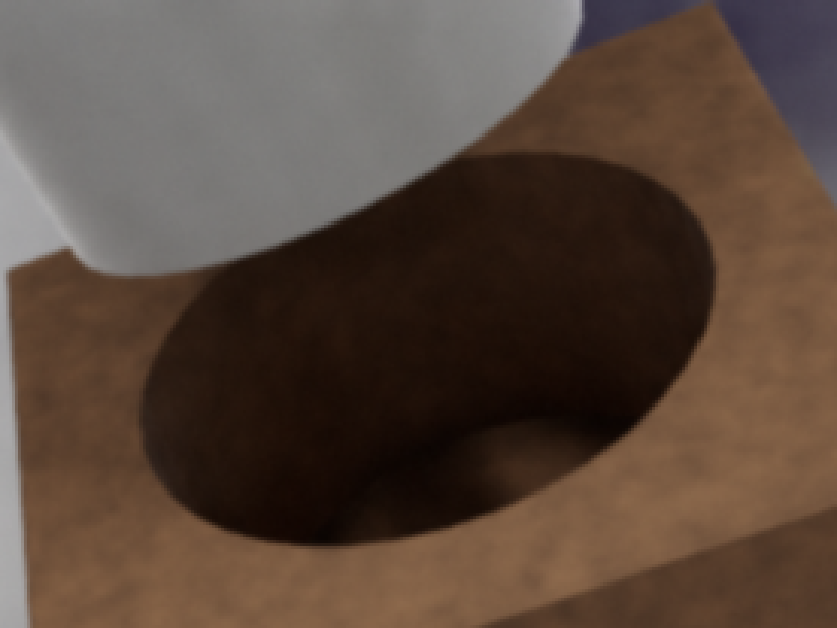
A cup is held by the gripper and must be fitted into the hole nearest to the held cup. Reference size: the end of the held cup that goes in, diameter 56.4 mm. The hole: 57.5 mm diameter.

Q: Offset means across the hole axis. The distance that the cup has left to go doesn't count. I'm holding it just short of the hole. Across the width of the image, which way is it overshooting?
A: To the left.

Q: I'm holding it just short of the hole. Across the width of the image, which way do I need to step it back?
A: To the right.

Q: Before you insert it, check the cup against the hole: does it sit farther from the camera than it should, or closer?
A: Farther

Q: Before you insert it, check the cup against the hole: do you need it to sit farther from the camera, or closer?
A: Closer

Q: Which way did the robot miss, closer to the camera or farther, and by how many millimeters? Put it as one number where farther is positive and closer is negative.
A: +7 mm

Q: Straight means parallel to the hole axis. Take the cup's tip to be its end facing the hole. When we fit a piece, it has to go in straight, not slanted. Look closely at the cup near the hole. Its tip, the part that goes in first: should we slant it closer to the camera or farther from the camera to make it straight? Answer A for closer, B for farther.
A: B

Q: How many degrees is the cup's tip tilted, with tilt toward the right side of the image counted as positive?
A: 4°

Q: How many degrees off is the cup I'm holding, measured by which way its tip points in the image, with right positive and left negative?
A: 4°

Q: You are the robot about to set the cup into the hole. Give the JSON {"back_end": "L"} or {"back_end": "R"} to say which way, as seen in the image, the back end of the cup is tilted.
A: {"back_end": "L"}
